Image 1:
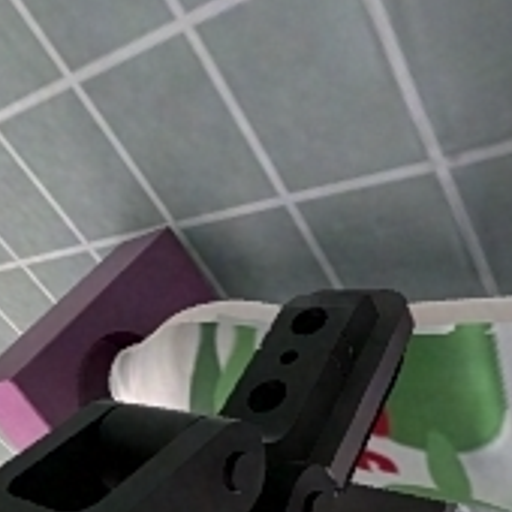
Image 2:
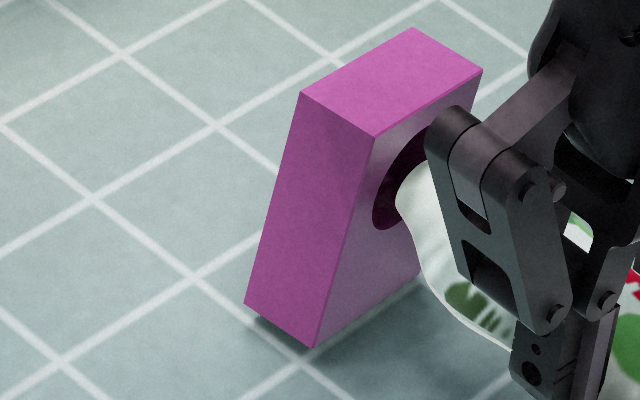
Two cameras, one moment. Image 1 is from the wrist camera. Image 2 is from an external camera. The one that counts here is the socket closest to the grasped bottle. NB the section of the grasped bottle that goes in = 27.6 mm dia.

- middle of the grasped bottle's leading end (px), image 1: [131, 378]
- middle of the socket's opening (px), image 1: [127, 390]
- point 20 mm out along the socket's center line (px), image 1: [178, 384]
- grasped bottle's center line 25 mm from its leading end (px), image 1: [206, 383]
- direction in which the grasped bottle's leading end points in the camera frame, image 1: [-0.77, -0.02, 0.64]
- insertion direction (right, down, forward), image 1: [-0.68, 0.11, 0.72]
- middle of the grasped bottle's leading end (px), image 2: [417, 183]
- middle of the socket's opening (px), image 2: [409, 176]
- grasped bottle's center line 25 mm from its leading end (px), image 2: [485, 240]
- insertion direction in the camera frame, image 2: [-0.78, -0.50, 0.38]
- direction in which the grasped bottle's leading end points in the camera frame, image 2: [-0.66, -0.57, 0.49]
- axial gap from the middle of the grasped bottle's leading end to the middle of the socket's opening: 1.7 mm
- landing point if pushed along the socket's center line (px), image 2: [412, 180]
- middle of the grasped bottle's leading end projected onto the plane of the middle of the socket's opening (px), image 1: [127, 379]
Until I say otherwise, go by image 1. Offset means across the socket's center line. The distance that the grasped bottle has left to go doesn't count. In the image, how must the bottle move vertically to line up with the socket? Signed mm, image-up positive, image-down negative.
-2.9 mm
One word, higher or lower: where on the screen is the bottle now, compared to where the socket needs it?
higher
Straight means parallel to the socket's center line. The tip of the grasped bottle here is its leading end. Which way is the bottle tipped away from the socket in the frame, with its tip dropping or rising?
rising
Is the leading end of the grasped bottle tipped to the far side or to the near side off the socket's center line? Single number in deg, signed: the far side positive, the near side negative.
-7
